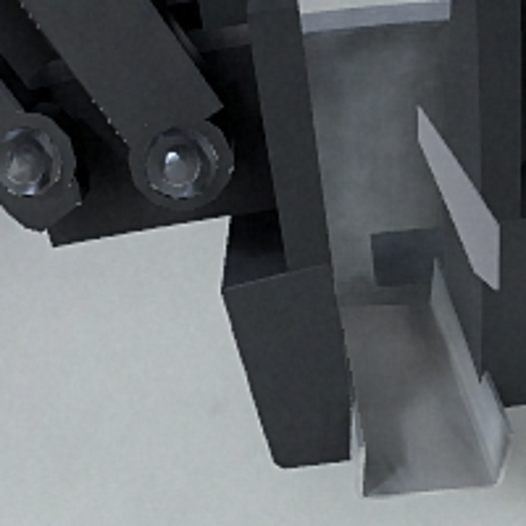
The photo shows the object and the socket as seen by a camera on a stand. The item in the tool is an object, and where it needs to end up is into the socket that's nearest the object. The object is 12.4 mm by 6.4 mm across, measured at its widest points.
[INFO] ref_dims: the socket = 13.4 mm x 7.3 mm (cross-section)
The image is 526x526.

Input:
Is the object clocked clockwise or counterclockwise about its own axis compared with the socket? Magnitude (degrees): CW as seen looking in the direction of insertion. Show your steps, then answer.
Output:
Across its leading end, its midline runs from [326, 287] to [436, 283]
Matched to the socket, that would run from [326, 293] to [436, 277]
So it's rolled about 7° clockwise
Answer: 7° clockwise
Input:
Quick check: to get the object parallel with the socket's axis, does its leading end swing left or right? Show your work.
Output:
Leading end at [381, 285]
20 mm back along its center line: [416, 405]
If it were straight, that would be at [397, 397]
The difference has a component of 16.5 px right
At about 11.38 px/mm, that's 16.5 / 11.38 = 1.4 mm
Its back end leans asin(1.4 / 20) = 4° that way, so its leading end points left
Answer: Right
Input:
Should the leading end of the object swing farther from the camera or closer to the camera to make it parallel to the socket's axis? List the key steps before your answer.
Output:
If it were straight, the object would be seen about 30° from end-on
It's seen about 34° from end-on
Its back end leans 34 - 30 = 4° farther from the camera, so its leading end points closer to the camera
Answer: Farther
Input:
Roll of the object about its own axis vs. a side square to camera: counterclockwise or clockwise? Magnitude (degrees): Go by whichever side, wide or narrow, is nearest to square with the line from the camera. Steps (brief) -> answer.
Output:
Across its leading end, its midline runs from [326, 287] to [436, 283]
Square to the camera, that would run from [328, 300] to [435, 269]
So it's rolled about 17° clockwise
Answer: 17° clockwise
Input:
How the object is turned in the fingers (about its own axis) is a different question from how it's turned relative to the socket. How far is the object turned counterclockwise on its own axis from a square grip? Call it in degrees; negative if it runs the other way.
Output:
-7
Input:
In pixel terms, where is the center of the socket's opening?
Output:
[428, 255]
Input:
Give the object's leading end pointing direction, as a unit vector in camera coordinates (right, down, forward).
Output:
[-0.13, -0.60, 0.79]
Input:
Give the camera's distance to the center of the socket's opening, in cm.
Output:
8.1 cm
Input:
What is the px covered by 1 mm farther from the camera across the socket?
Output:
7.4
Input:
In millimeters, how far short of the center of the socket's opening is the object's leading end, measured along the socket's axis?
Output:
5.7 mm
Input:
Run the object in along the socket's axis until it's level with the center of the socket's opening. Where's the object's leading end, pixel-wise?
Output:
[378, 261]
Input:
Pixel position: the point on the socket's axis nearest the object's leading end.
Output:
[434, 278]
